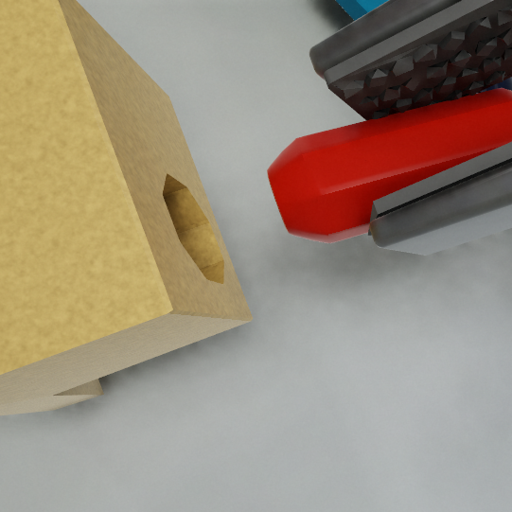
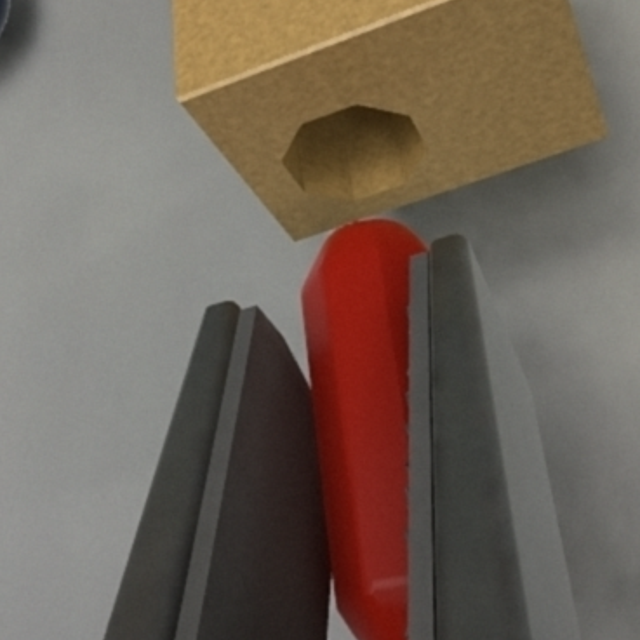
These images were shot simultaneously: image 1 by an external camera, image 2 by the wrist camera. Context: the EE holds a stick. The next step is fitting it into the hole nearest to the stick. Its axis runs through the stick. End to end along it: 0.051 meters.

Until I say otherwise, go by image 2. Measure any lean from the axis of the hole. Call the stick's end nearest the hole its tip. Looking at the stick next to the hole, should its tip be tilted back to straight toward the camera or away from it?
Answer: Its tip should be tilted back away from the camera.
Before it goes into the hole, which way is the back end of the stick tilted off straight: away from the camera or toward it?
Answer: The back end is tilted 7° away from the camera.
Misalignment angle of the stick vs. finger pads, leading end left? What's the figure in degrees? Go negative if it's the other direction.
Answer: 0
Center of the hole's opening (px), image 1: (196, 231)
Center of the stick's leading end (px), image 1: (277, 202)
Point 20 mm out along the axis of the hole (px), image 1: (311, 191)
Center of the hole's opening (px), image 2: (355, 155)
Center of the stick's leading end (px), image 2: (368, 240)
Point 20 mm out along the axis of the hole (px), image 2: (374, 279)
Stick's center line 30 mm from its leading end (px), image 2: (402, 470)
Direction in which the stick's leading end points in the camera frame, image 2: [-0.13, -0.88, 0.45]
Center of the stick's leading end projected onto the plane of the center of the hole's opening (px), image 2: (354, 155)
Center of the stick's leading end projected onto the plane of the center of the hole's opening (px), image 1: (196, 231)
